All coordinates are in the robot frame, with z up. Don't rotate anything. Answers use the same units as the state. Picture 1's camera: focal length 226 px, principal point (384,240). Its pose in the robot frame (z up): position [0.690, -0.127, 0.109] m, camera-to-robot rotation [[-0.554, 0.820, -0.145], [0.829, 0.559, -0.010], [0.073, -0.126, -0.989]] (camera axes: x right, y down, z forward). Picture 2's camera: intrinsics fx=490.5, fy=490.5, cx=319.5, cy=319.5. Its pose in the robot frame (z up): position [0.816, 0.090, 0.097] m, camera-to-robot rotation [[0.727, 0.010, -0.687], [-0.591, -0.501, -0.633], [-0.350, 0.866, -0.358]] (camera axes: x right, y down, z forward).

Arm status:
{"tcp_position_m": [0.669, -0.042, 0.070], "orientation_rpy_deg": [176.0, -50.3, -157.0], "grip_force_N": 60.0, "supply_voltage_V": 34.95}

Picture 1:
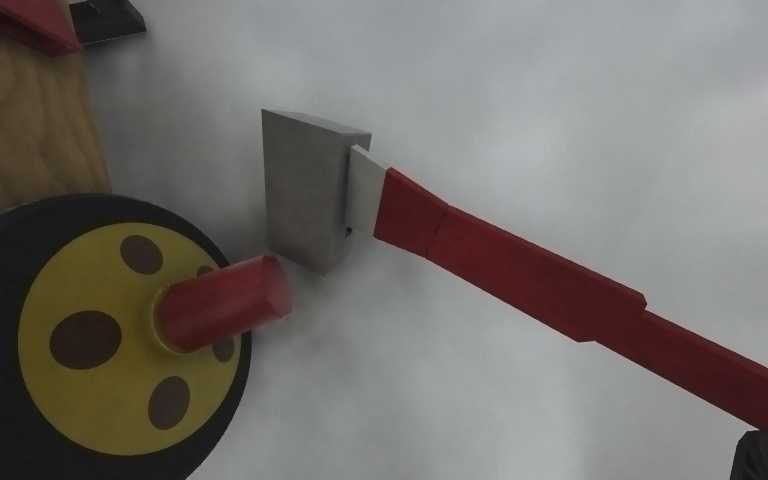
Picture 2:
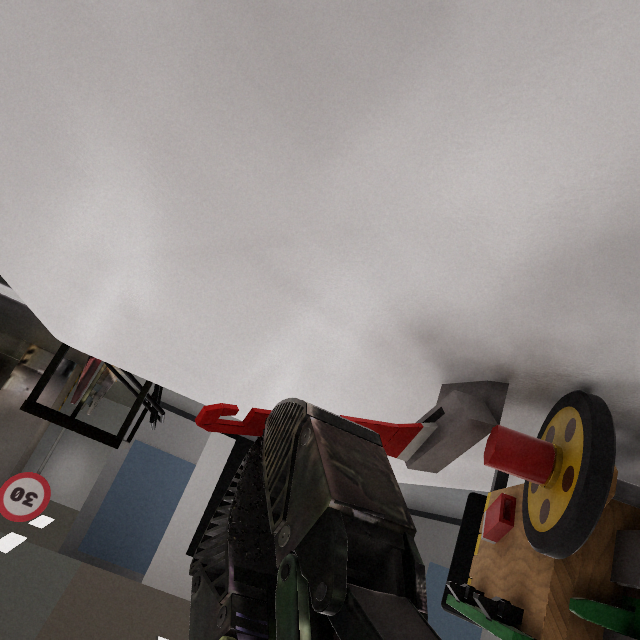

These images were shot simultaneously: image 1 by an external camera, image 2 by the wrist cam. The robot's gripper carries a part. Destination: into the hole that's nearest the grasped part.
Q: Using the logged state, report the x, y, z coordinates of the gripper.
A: [0.669, -0.042, 0.070]
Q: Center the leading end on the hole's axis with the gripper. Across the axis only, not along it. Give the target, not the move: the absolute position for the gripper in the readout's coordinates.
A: [0.669, -0.040, 0.061]
